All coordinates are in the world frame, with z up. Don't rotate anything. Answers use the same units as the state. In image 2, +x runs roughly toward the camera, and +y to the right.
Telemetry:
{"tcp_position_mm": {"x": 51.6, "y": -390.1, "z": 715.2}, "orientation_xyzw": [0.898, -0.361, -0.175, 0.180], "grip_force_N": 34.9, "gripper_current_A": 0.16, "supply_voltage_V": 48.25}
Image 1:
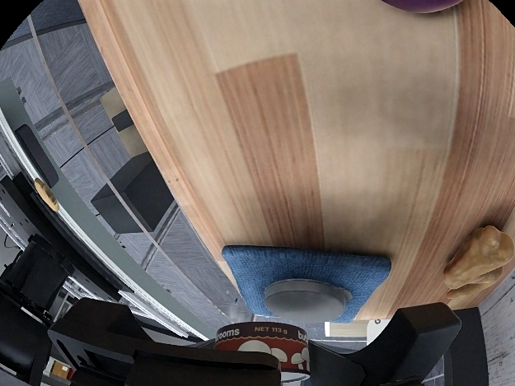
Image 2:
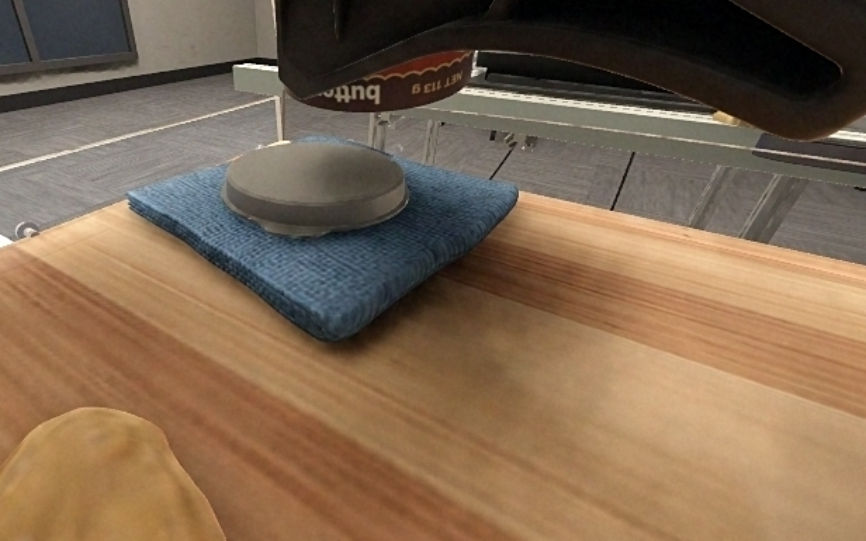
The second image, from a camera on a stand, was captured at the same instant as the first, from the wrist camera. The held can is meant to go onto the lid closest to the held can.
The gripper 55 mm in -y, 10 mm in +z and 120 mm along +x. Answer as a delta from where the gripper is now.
{"x": 120.0, "y": -55.0, "z": 10.0}
